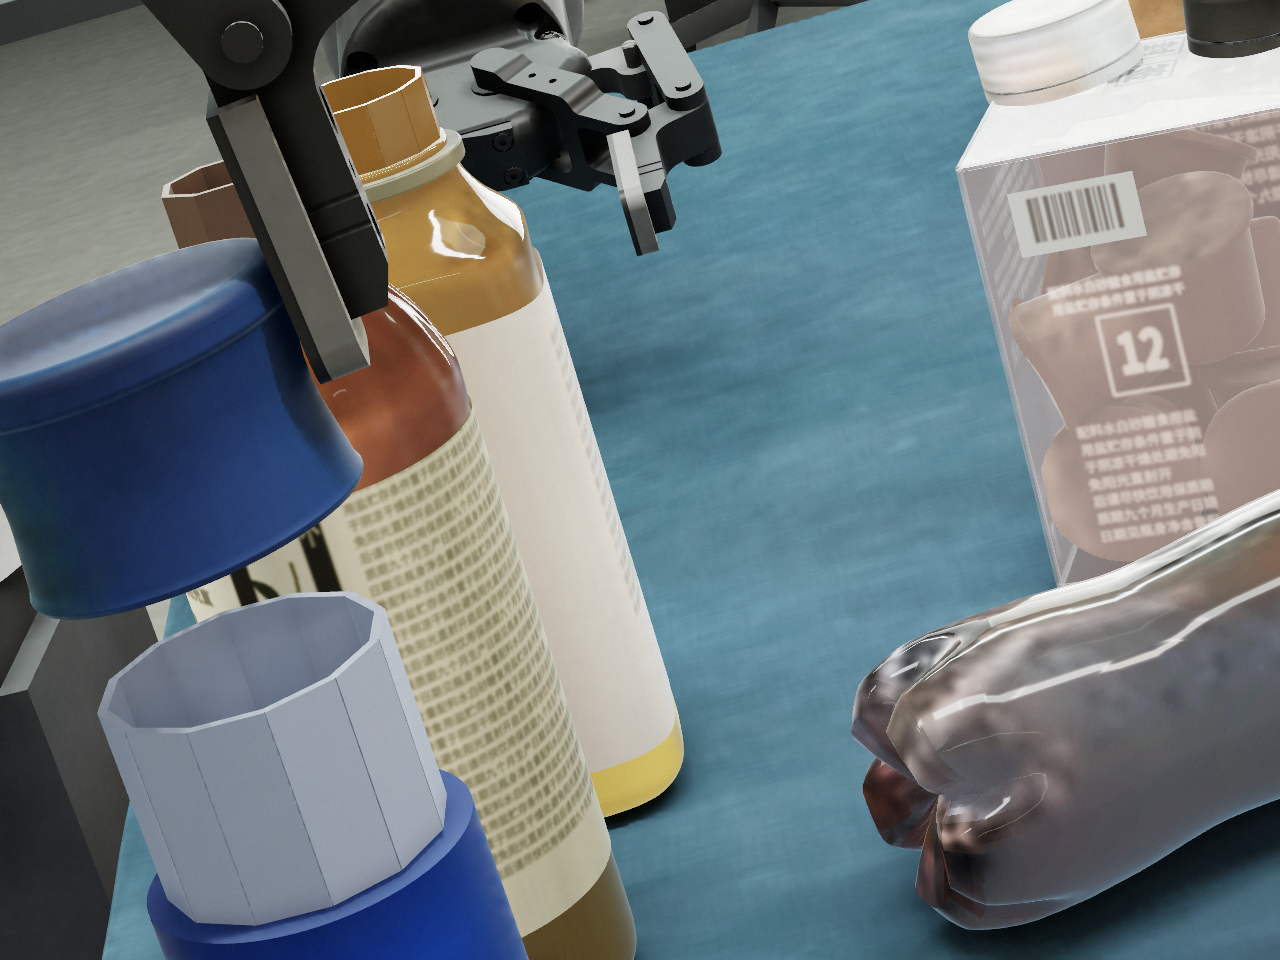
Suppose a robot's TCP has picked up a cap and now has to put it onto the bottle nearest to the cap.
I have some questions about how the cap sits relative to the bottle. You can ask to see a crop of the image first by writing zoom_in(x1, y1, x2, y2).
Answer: zoom_in(0, 310, 630, 940)
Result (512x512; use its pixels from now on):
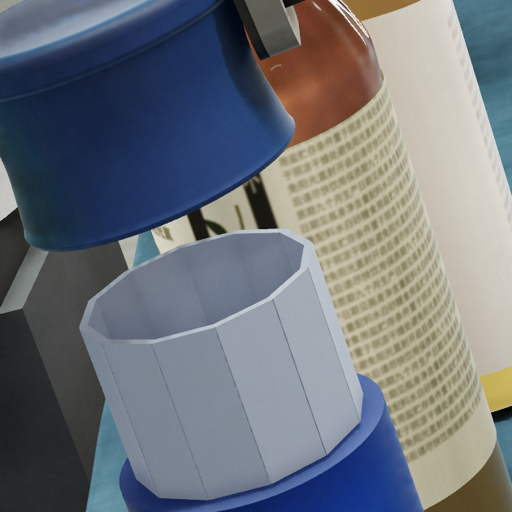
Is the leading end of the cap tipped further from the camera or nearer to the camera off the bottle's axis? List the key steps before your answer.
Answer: Leading end at (162, 182)
30 mm back along its center line: (87, 14)
If it were straight, that would be at (101, 11)
The difference has a component of 2.8 px further from the camera
At about 1.62 px/mm, that's 2.8 / 1.62 = 1.7 mm
Its upper end leans asin(1.7 / 30) = 3° that way, so its leading end points nearer to the camera
Answer: Nearer
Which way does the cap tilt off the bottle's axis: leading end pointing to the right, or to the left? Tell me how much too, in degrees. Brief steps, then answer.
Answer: Leading end at (162, 182)
30 mm back along its center line: (87, 14)
If it were straight, that would be at (101, 11)
The difference has a component of 14.3 px to the left
At about 6.43 px/mm, that's 14.3 / 6.43 = 2.2 mm
Its upper end leans asin(2.2 / 30) = 4° that way, so its leading end points to the right
Answer: 4 degrees right
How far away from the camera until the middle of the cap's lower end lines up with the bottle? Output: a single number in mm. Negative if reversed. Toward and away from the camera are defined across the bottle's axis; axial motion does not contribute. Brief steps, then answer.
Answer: Leading end at (162, 182), bottle at (196, 284)
Gap along the axis ≈ 17.3 mm
Pushed straight on, it lands at (195, 276)
Its miss has a component of 7.5 px further from the camera
Scale that way ≈ 2.21 px/mm
Offset = 7.5 / 2.21 = 3.4 mm
Answer: -3.4
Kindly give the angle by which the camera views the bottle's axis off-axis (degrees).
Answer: 69
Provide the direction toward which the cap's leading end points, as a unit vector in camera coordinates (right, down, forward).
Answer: [0.35, 0.89, 0.30]
